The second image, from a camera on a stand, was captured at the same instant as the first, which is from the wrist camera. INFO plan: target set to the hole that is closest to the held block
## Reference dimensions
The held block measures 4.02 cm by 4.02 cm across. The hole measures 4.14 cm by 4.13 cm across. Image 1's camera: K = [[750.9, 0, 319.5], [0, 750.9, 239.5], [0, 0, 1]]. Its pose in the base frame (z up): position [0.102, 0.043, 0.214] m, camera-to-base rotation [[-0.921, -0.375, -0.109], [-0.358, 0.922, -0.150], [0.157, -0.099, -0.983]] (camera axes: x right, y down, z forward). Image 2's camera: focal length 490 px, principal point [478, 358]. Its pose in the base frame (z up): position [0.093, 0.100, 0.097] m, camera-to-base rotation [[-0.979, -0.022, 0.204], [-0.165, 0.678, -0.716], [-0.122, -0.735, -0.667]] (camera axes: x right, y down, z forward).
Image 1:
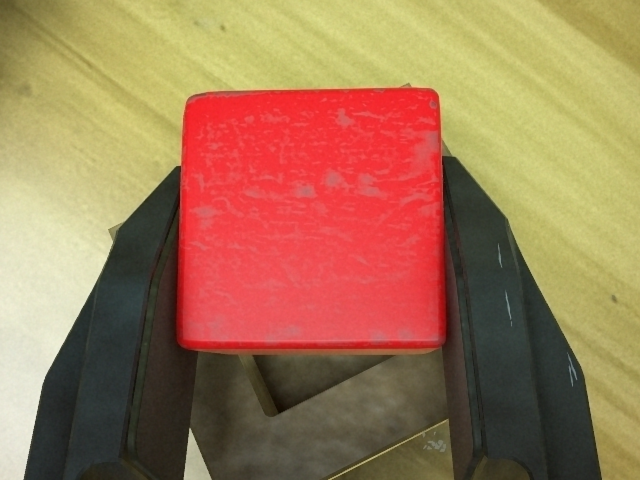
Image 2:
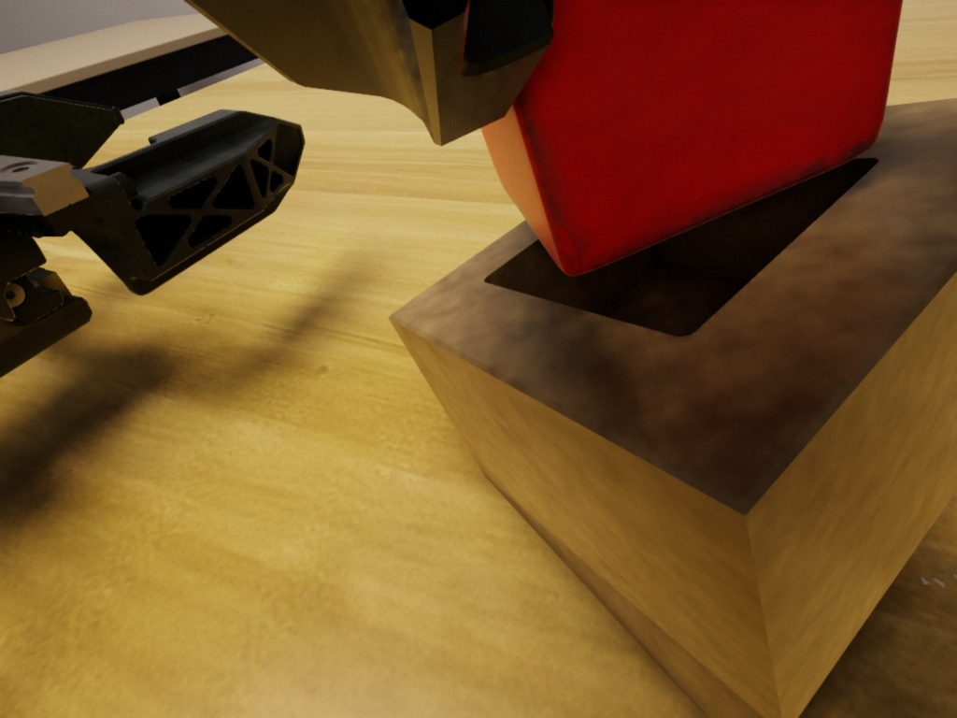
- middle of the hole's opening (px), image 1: [315, 284]
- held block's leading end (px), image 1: [325, 254]
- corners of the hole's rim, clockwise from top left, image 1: [188, 243], [359, 159], [450, 327], [267, 420]
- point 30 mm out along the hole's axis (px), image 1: [297, 246]
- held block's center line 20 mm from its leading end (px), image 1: [318, 237]
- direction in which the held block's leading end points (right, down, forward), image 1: [0.07, 0.17, 0.98]
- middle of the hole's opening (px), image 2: [654, 227]
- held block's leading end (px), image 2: [648, 172]
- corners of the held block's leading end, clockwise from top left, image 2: [499, 186], [702, 95], [886, 151], [568, 286]
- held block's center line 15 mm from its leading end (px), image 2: [632, 68]
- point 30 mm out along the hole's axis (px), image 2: [603, 5]
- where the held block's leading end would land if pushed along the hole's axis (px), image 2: [656, 212]
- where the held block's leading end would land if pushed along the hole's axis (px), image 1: [328, 262]

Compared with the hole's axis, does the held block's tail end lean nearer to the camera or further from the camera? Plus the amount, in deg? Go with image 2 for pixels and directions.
5 deg nearer

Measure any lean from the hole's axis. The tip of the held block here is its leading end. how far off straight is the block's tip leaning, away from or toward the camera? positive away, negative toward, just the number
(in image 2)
+5°

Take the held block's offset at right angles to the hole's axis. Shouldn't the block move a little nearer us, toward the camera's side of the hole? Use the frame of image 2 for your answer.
Yes

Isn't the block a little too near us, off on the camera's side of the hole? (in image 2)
No

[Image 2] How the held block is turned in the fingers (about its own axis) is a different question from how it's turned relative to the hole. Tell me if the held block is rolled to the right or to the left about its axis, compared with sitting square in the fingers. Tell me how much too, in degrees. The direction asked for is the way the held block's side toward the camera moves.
1 deg left

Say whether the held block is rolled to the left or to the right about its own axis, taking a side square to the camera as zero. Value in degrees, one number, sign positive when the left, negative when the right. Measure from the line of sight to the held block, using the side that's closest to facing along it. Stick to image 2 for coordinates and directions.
-22

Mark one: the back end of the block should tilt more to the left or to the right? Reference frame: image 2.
left

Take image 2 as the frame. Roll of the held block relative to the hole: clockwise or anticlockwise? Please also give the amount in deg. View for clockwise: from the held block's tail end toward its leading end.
26 deg clockwise

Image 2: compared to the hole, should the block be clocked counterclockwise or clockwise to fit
counterclockwise

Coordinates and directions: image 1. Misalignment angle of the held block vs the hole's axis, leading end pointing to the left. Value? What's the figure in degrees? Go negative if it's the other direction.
2

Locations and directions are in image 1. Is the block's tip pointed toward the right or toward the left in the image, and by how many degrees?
Toward the left, 2°
